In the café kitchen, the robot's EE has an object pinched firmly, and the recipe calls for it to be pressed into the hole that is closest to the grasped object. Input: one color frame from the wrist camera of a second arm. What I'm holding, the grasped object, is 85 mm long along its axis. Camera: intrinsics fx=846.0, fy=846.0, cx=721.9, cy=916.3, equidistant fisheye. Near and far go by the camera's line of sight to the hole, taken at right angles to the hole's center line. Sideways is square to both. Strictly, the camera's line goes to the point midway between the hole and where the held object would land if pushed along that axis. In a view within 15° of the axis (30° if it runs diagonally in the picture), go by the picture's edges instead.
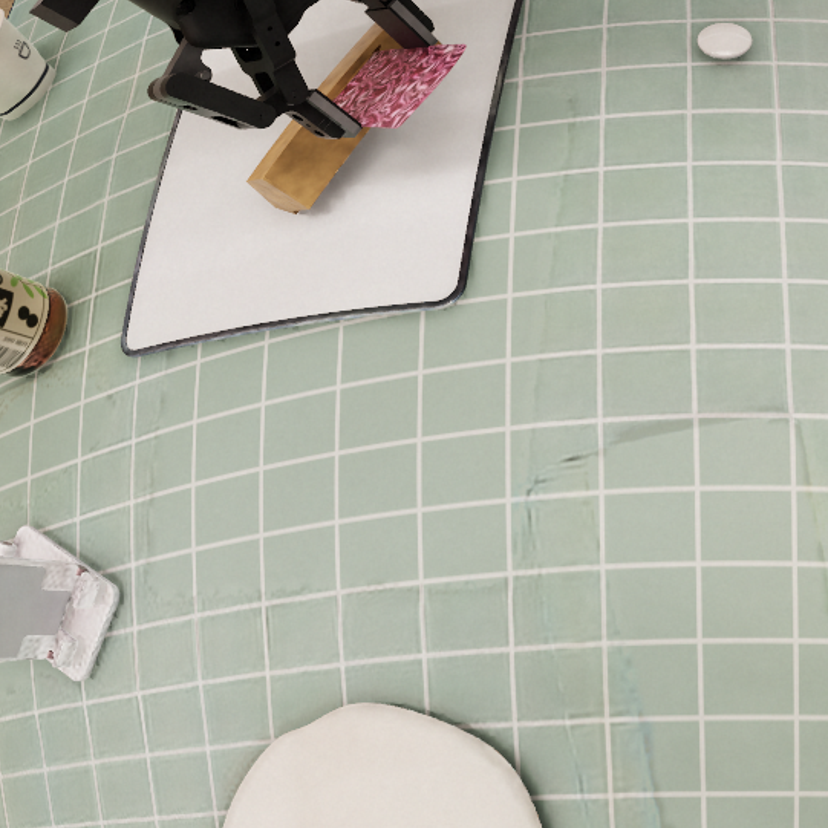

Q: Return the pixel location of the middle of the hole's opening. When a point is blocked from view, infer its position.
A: (350, 83)
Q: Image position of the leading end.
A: (342, 88)
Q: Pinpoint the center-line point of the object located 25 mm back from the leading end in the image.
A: (367, 87)
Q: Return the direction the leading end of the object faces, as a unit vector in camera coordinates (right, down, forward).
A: [-0.77, -0.60, 0.22]
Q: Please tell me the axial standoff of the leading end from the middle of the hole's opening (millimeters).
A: 3
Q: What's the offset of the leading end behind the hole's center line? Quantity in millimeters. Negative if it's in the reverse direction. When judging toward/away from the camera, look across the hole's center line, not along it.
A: -6
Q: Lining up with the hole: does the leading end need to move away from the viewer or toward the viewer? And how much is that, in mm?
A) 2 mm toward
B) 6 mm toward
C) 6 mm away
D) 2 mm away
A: C
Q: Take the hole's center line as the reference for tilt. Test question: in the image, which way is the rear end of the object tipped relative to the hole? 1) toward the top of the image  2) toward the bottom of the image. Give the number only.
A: 2
